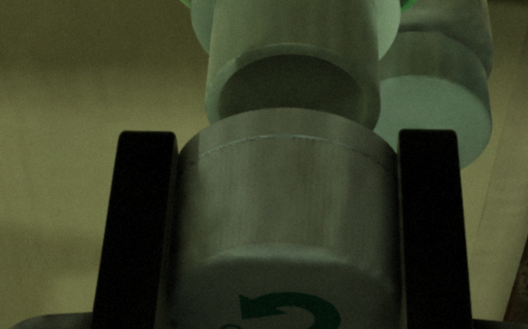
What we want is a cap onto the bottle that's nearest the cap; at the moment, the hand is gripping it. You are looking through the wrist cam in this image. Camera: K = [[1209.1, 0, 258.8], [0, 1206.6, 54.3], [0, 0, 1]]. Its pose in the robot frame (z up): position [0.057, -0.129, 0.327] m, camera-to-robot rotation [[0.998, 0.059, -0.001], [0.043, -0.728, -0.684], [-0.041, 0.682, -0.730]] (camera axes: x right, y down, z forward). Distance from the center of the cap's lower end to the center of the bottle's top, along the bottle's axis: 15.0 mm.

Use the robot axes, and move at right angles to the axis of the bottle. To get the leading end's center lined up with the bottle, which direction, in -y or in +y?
-y
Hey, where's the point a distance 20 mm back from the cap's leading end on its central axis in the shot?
(284, 312)
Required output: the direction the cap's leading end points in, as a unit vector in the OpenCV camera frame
[0.04, -0.73, 0.68]
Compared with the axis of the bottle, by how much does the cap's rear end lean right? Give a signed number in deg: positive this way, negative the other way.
0
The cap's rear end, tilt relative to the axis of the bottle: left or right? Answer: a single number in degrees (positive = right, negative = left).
0
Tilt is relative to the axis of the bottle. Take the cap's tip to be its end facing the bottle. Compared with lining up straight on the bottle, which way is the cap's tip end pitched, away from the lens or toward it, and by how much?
Toward the lens, 4°
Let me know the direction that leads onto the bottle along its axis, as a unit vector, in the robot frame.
[0.00, 0.00, -1.00]
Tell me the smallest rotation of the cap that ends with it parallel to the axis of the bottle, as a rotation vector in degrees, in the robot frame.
[-4, 0, 0]
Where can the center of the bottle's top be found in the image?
(292, 109)
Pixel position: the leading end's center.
(288, 180)
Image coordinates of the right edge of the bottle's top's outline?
(381, 112)
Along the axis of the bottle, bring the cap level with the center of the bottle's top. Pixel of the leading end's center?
(291, 100)
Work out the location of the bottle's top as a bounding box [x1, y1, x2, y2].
[204, 43, 381, 168]
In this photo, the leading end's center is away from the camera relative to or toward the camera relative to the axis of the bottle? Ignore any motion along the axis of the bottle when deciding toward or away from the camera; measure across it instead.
toward
